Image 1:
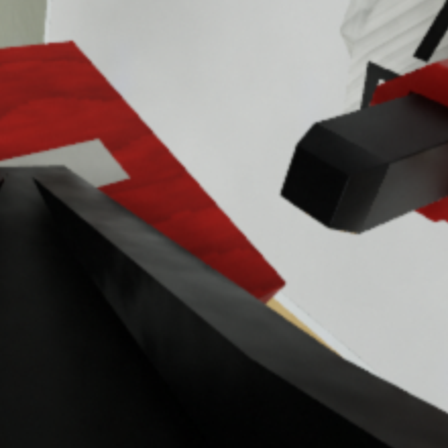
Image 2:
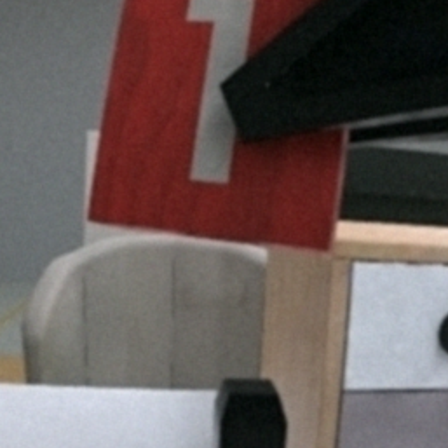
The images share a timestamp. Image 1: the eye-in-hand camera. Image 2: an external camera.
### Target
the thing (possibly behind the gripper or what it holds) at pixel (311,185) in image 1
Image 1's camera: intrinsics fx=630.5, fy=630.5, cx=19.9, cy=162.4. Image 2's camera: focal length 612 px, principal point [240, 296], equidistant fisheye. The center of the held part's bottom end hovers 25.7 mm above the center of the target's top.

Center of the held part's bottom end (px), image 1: [132, 196]
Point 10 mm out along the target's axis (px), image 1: [260, 203]
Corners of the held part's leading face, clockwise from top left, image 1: [73, 39], [289, 282], [196, 369], [27, 140]
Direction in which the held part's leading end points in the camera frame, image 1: [0.81, -0.19, 0.56]
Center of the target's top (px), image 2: [250, 385]
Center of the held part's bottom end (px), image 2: [214, 238]
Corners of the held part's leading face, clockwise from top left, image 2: [85, 221], [329, 251], [333, 256], [126, 229]
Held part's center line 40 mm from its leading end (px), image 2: [246, 20]
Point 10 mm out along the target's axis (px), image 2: [253, 330]
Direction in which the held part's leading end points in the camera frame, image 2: [-0.13, 0.99, 0.05]
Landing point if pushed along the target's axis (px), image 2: [209, 382]
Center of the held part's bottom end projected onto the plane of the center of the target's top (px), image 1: [273, 152]
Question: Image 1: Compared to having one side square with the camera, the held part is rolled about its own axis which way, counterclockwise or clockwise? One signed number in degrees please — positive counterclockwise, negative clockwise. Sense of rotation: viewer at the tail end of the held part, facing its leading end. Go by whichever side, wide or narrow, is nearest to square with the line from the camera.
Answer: 29
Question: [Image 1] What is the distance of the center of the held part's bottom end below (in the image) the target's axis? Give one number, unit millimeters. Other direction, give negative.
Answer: -6.0
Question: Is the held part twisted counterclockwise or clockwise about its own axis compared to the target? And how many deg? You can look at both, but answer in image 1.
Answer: Clockwise, 13 deg
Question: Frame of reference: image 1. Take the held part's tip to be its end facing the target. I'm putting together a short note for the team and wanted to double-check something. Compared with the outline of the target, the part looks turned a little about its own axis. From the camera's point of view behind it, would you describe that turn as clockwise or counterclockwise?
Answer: Clockwise
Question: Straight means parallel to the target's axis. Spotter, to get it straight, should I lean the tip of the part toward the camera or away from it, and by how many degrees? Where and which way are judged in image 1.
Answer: Toward the camera, 8°
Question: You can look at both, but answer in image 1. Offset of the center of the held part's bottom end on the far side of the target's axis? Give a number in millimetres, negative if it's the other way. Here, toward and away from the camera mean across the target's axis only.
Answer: 4.1
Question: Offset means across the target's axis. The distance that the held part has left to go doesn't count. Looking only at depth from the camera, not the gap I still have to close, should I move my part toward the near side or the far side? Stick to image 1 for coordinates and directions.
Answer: Toward the near side.
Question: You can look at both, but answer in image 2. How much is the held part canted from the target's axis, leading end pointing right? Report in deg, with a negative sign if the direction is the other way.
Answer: -5
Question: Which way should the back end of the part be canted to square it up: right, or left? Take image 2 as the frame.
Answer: It should be canted left.
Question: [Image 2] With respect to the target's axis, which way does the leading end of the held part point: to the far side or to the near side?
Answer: Near side
